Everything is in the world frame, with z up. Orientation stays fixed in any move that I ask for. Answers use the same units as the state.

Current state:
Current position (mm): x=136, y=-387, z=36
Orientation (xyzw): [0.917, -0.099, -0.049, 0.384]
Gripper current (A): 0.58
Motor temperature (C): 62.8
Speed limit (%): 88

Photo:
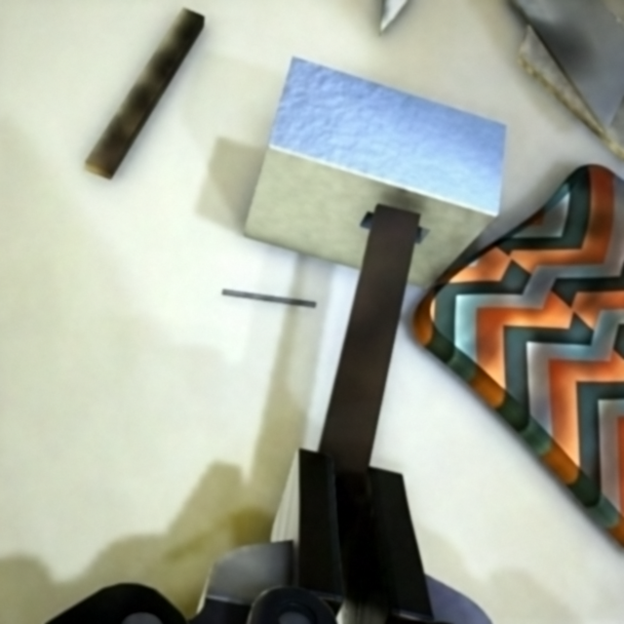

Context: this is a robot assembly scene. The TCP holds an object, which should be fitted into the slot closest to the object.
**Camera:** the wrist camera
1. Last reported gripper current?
0.58 A

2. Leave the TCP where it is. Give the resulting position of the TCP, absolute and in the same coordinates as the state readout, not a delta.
x=136, y=-387, z=36
